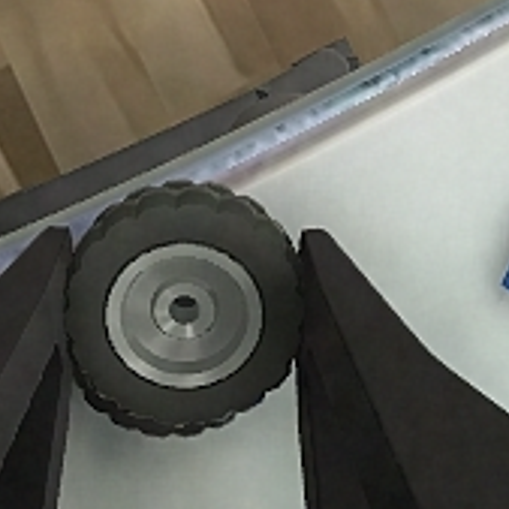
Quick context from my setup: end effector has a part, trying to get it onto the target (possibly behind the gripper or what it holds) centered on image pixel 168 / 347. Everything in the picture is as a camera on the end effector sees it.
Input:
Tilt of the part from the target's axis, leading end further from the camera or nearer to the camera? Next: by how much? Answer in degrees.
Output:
nearer, 1°
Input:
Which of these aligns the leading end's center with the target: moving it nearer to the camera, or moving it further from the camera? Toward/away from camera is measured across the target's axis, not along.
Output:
further
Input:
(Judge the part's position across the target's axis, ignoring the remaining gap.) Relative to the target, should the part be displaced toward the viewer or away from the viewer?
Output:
Away from the viewer
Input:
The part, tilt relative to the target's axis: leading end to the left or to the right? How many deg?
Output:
left, 1°
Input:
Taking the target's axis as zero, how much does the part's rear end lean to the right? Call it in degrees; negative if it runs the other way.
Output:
1
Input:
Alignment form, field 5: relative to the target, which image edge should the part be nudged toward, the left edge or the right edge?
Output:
Left edge
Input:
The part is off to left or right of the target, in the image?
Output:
Right
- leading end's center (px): (186, 286)
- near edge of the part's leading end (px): (199, 178)
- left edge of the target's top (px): (62, 332)
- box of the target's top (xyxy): [63, 246, 275, 440]
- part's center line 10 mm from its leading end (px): (184, 308)
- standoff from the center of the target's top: 2.3 mm
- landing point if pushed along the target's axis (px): (186, 282)
